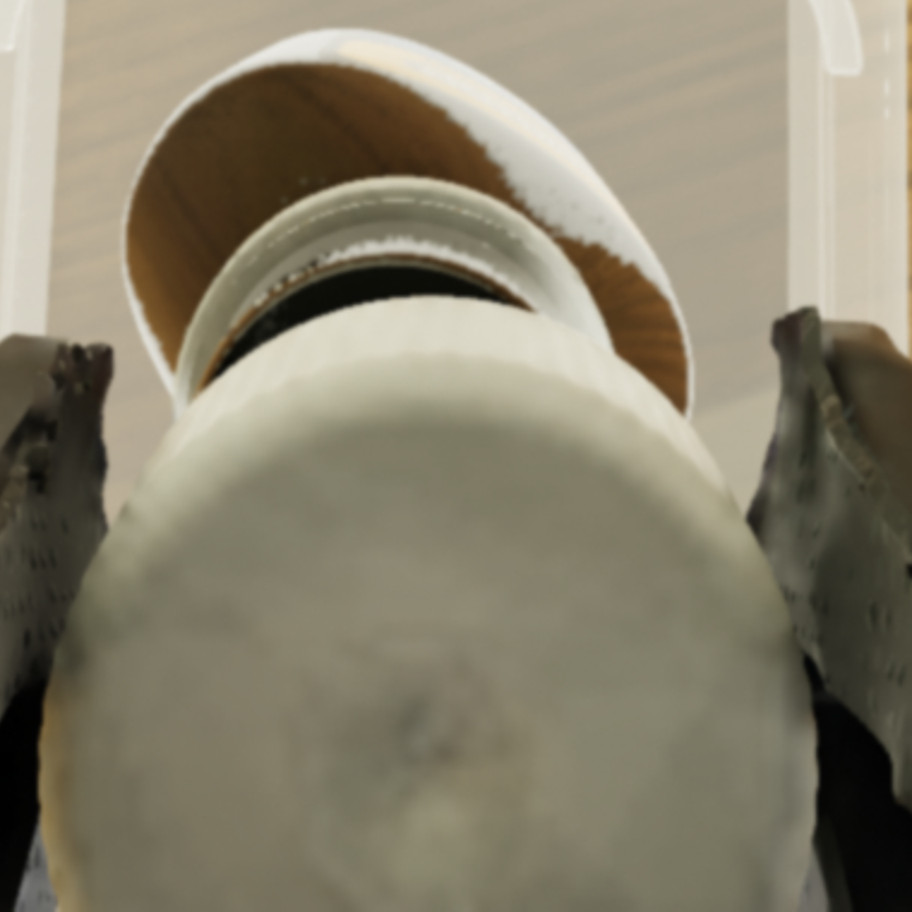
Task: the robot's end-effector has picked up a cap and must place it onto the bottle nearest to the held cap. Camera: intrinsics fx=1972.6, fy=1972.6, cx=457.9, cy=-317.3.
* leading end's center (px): (430, 644)
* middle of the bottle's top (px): (390, 473)
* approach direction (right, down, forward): [0.00, 0.12, 0.99]
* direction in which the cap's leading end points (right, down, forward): [-0.01, 0.17, 0.99]
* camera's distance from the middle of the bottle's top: 12.5 cm
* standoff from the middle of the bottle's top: 27.3 mm
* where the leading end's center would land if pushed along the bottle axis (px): (436, 475)
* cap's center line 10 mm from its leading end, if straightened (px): (428, 734)

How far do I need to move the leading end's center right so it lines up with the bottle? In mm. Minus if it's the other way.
-2.7

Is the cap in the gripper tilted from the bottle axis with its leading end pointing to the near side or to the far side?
far side
